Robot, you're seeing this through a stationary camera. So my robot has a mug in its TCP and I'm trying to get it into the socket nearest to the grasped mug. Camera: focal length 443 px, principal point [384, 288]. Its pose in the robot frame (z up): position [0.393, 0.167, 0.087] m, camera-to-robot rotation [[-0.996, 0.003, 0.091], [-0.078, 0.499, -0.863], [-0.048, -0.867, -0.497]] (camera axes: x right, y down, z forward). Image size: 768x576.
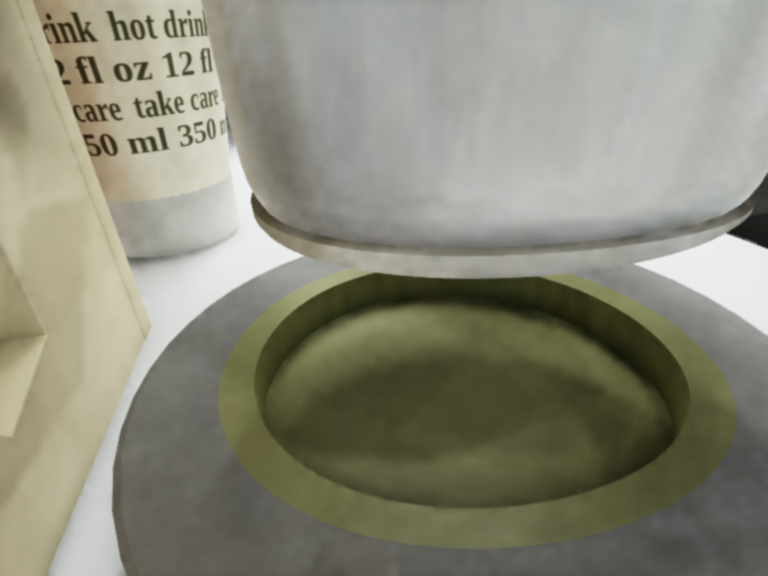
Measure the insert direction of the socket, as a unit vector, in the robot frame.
[0.00, 0.00, -1.00]
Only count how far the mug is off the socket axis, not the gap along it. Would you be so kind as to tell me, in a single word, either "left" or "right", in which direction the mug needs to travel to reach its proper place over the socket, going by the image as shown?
left
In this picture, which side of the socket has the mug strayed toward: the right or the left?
It has strayed toward the right.
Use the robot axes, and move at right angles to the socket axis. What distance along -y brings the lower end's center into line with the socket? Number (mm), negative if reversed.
-5.3
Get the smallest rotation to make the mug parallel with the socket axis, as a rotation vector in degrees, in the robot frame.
[1, -1, 0]
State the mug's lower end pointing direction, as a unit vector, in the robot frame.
[-0.02, -0.02, -1.00]
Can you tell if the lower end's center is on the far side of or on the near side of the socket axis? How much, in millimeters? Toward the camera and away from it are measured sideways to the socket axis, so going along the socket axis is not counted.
Far side, 5.6 mm
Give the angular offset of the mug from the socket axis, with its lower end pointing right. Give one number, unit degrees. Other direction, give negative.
1
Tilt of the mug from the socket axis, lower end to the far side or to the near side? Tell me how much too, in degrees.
Far side, 1°
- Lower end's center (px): [481, 183]
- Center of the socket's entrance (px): [458, 350]
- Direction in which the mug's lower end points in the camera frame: [0.07, 0.86, 0.51]
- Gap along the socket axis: 34.8 mm
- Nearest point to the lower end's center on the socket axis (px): [465, 193]
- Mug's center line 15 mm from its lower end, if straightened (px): [486, 96]
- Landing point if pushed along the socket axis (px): [471, 335]
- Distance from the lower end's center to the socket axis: 6.3 mm
